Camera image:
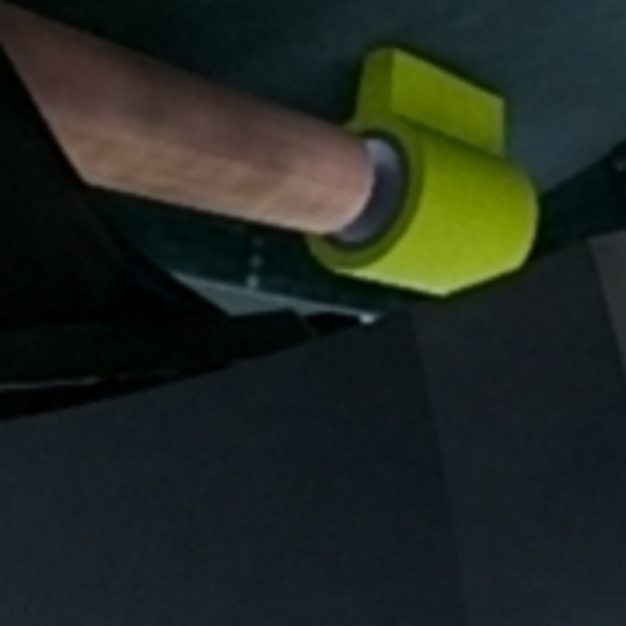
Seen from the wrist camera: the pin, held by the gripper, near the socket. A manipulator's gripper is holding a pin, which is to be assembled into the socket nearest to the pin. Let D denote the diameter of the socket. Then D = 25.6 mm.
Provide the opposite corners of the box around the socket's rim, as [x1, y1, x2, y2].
[323, 140, 400, 241]
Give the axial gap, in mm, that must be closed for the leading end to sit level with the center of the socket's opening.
18.7 mm
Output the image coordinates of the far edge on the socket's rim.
(327, 179)
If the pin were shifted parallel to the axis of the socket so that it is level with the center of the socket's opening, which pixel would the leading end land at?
(383, 197)
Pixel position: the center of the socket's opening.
(360, 190)
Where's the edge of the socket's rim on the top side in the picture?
(378, 140)
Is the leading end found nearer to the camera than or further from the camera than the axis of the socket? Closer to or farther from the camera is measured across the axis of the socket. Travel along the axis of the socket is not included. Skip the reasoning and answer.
nearer
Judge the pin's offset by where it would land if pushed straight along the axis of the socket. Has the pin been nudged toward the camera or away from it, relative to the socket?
Toward it
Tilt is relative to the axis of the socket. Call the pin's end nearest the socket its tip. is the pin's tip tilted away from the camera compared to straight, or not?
yes
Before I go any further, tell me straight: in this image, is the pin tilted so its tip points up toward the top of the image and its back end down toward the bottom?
Yes
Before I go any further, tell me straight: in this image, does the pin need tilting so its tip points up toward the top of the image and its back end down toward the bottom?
No
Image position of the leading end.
(334, 181)
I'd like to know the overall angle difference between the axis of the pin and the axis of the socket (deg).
8
